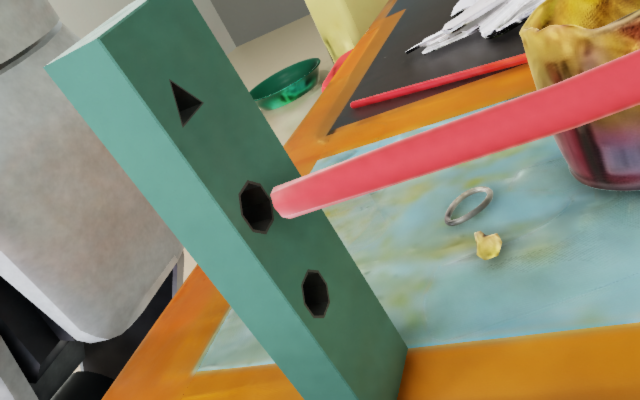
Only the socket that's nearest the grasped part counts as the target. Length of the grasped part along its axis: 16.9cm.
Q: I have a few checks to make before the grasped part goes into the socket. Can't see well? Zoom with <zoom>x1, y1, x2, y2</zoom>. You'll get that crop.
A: <zoom>210, 120, 400, 310</zoom>
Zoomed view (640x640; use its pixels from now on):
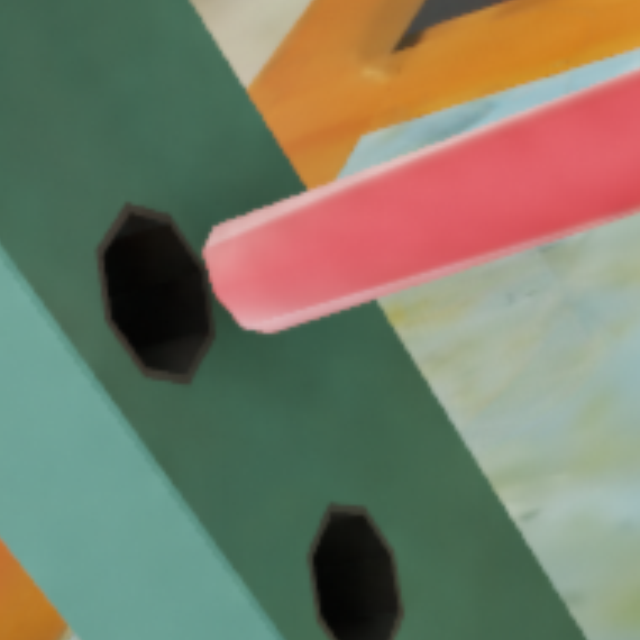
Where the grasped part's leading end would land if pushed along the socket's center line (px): (150, 305)
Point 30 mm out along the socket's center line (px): (469, 209)
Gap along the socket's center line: 8.9 mm
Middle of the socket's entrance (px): (157, 294)
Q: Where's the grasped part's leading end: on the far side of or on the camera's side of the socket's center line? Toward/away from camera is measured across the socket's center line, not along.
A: Camera's side
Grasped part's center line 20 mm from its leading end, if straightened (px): (451, 224)
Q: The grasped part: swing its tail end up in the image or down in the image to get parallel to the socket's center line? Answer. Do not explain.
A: Down
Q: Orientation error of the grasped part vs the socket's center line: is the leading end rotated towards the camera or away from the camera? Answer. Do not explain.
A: Away
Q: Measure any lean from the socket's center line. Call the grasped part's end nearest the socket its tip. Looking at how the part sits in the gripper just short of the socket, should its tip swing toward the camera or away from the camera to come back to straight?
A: Its tip should swing 3° toward the camera.
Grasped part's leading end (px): (237, 281)
